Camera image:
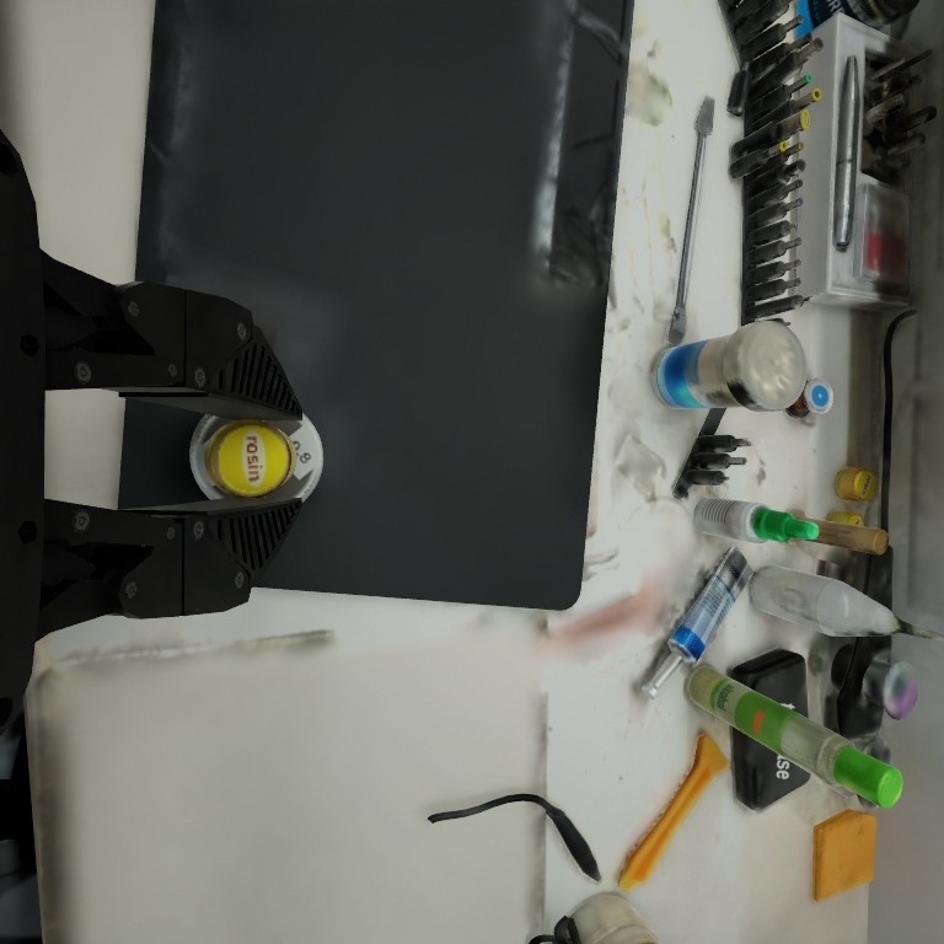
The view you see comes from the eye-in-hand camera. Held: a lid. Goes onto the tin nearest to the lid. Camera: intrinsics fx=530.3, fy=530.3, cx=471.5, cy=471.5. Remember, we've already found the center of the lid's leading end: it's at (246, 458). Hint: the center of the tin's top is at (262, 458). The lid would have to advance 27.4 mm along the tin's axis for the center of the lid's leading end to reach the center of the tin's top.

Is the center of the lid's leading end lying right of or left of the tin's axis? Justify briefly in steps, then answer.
Leading end at (246, 458), tin at (262, 458)
Gap along the axis ≈ 27.4 mm
Pushed straight on, it lands at (247, 457)
Its miss has a component of 15.2 px left
Scale that way ≈ 2.46 px/mm
Offset = 15.2 / 2.46 = 6.2 mm
Final answer: left
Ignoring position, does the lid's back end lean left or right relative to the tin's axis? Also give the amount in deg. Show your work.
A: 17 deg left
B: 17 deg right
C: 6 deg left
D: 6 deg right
Leading end at (246, 458)
10 mm back along its center line: (255, 458)
If it were straight, that would be at (246, 459)
The difference has a component of 8.6 px right
At about 2.9 px/mm, that's 8.6 / 2.9 = 3.0 mm
Its back end leans asin(3.0 / 10) = 17° that way, so its leading end points left
Final answer: B
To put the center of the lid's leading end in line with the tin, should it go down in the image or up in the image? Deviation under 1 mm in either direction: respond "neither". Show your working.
Leading end at (246, 458), tin at (262, 458)
Gap along the axis ≈ 27.4 mm
Pushed straight on, it lands at (247, 457)
Its miss has a component of 0.6 px up in the image
Scale that way ≈ 2.28 px/mm
Offset = 0.6 / 2.28 = 0.3 mm
Final answer: neither
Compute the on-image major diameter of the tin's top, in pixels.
66 px
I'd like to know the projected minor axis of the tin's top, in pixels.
61 px
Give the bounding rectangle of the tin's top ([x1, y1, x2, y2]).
[228, 427, 294, 488]
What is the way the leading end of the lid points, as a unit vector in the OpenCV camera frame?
[-0.64, -0.01, 0.77]
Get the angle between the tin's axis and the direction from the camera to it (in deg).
1 deg
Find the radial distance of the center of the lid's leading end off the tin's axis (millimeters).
6.2 mm
